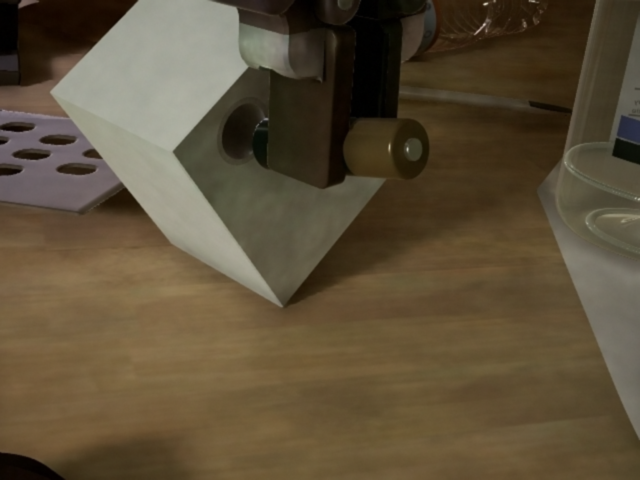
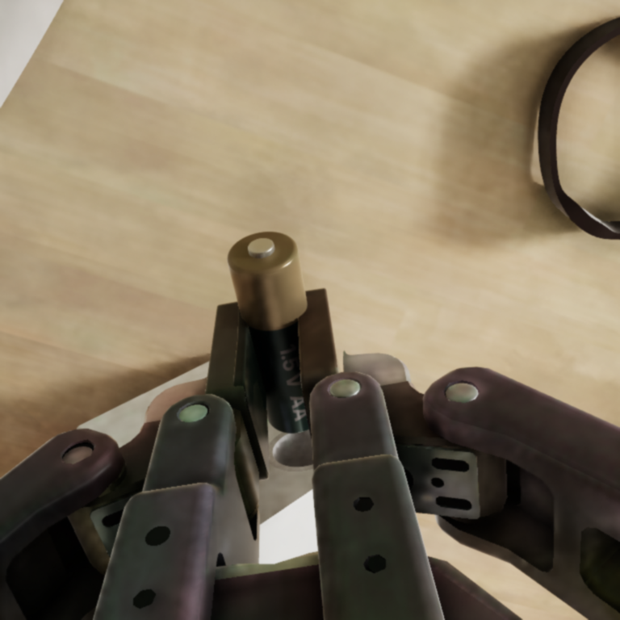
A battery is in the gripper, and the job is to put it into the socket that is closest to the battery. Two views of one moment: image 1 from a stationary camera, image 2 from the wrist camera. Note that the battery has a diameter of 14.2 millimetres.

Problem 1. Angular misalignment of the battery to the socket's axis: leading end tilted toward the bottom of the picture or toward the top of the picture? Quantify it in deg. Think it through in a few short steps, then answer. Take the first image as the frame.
Leading end at [269, 143]
50 mm back along its center line: [414, 149]
If it were straight, that would be at [416, 208]
The difference has a component of 52.3 px toward the top of the picture
At about 4.33 px/mm, that's 52.3 / 4.33 = 12.1 mm
Its rear end leans asin(12.1 / 50) = 14° that way, so its leading end points toward the bottom of the picture
=> 14° down

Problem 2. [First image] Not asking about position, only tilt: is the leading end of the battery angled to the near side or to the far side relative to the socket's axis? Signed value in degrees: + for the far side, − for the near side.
+9

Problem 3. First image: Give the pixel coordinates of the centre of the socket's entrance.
[244, 131]

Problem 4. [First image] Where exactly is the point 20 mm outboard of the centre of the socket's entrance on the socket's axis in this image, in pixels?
[296, 154]

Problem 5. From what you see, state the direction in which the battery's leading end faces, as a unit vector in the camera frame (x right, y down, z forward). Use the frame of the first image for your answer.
[-0.70, -0.10, 0.71]

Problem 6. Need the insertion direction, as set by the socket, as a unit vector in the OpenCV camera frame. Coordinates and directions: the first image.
[-0.72, -0.36, 0.59]

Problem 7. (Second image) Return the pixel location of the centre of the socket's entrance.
[303, 446]

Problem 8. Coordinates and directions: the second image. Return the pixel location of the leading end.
[296, 413]

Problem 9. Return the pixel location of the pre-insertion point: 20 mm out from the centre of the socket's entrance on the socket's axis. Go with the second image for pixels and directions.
[289, 377]

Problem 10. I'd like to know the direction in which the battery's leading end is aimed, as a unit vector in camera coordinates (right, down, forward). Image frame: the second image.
[0.12, 0.75, 0.65]

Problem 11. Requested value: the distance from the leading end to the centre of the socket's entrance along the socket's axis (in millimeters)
9.9

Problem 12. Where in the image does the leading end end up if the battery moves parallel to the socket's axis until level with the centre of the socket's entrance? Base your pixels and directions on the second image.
[303, 446]

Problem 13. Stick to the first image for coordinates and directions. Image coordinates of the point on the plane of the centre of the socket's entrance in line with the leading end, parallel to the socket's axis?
[244, 132]
